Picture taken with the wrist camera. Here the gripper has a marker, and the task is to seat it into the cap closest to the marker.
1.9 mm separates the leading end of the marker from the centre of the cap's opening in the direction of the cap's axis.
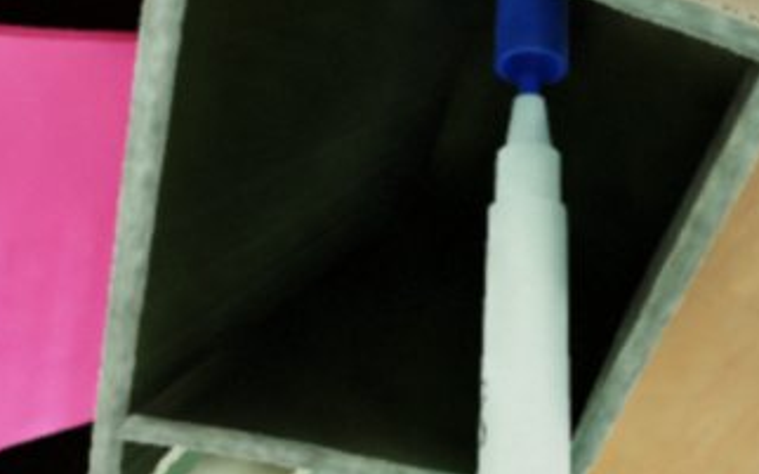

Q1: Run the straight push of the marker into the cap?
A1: Yes. It's lined up and straight, so push it straight in.
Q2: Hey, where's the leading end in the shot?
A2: [529, 75]
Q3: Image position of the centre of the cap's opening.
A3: [531, 68]
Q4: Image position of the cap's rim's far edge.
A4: [530, 83]
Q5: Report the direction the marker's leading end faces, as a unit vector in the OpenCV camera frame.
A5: [0.00, -0.91, 0.40]
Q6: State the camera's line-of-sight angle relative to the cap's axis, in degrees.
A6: 59
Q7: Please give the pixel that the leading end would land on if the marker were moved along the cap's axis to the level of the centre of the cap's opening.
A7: [529, 67]
